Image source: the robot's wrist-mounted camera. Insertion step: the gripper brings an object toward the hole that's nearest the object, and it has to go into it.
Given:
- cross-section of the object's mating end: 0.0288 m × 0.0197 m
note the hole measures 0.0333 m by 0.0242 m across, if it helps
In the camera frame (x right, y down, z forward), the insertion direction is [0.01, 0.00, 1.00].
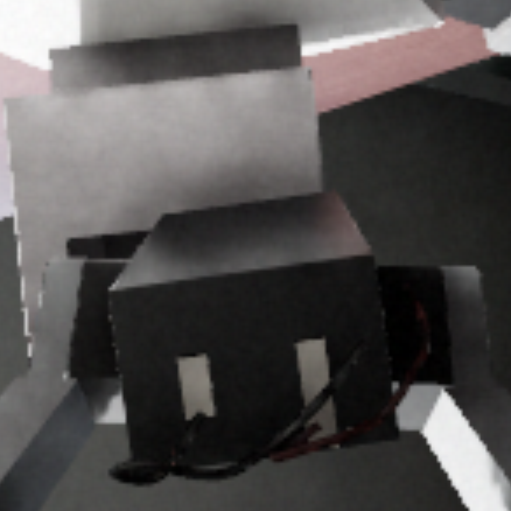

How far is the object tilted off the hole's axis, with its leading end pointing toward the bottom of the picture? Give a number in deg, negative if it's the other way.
-1

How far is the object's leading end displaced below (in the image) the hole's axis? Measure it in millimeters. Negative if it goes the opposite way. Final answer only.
-7.7

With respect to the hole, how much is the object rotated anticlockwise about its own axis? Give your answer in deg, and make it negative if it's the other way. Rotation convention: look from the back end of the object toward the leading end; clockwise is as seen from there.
2

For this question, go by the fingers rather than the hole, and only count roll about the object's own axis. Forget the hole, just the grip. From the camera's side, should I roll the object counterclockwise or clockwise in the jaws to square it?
clockwise

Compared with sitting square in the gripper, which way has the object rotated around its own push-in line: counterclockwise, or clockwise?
It has rotated counterclockwise, by 9 degrees.
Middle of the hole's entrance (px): (171, 300)
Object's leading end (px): (256, 259)
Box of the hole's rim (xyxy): [65, 218, 278, 382]
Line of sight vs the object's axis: 11°
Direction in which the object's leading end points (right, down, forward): [0.01, -0.02, 1.00]
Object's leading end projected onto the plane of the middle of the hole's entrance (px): (257, 254)
